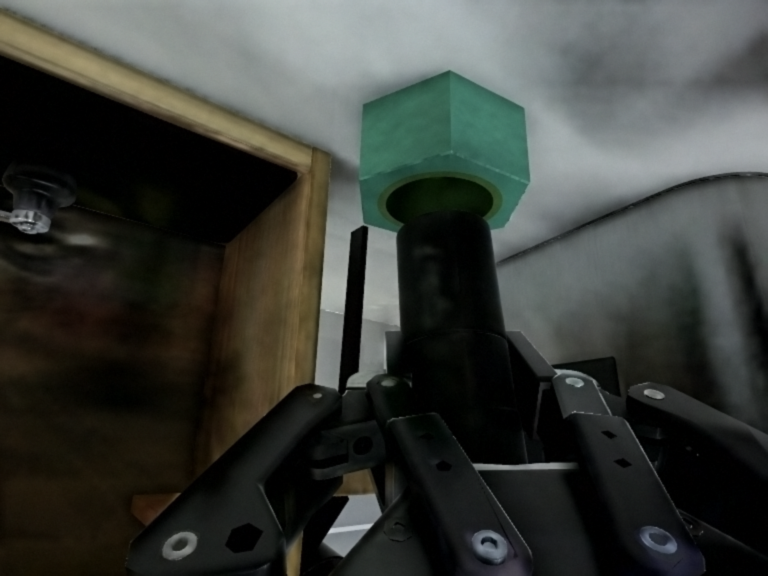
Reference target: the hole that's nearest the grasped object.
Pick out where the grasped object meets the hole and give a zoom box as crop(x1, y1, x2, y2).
crop(200, 140, 610, 550)
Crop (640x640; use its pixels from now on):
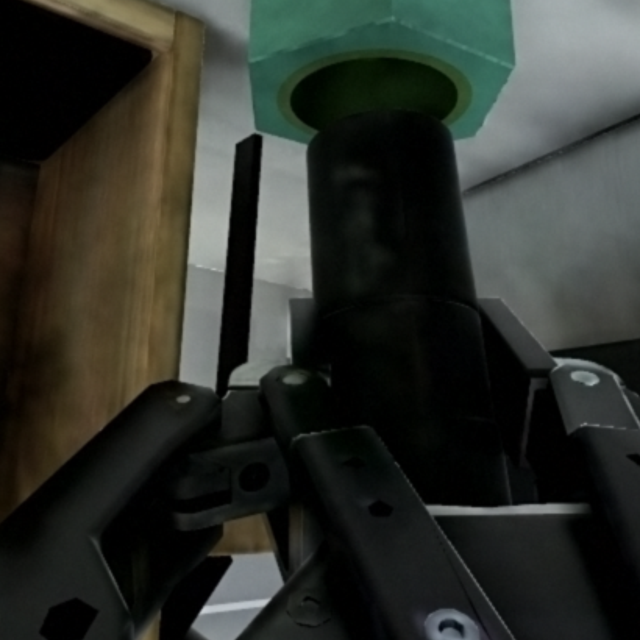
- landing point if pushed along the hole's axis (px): (378, 122)
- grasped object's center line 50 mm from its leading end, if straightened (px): (381, 344)
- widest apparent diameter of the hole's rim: 168 px
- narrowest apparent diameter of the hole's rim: 81 px
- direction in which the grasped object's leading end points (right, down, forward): [-0.03, -0.91, 0.41]

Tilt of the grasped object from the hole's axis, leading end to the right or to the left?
left
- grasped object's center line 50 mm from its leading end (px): (397, 339)
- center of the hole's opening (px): (372, 103)

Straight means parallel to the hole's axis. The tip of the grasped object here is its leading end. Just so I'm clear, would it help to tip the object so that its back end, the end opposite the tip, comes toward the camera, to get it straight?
No

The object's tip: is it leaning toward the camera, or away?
away
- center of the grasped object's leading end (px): (378, 149)
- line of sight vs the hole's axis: 61 degrees
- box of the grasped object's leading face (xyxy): [306, 107, 453, 183]

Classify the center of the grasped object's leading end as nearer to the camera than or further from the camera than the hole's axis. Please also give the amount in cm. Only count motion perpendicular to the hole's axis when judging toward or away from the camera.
further, 1.03 cm
